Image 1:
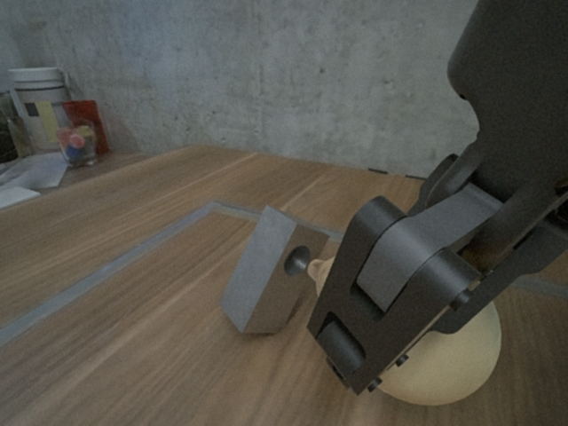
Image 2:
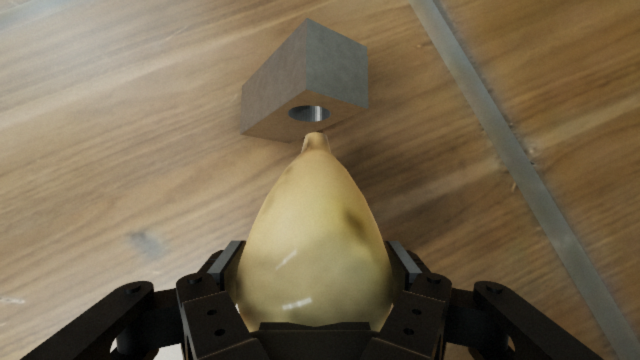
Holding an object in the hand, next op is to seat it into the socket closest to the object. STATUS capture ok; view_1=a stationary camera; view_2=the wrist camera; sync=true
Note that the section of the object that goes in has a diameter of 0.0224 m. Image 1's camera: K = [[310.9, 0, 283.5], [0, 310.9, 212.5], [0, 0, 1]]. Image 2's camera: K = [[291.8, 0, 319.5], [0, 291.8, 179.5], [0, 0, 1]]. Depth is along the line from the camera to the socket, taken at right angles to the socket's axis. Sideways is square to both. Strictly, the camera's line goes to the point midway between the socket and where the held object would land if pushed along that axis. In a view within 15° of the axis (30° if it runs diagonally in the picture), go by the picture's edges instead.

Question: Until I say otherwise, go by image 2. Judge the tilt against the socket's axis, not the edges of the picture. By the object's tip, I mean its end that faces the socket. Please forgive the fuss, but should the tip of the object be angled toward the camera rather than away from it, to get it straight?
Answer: Yes

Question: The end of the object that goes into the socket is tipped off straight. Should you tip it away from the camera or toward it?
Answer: toward

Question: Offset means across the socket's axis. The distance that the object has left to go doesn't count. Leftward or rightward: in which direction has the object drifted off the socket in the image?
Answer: Rightward
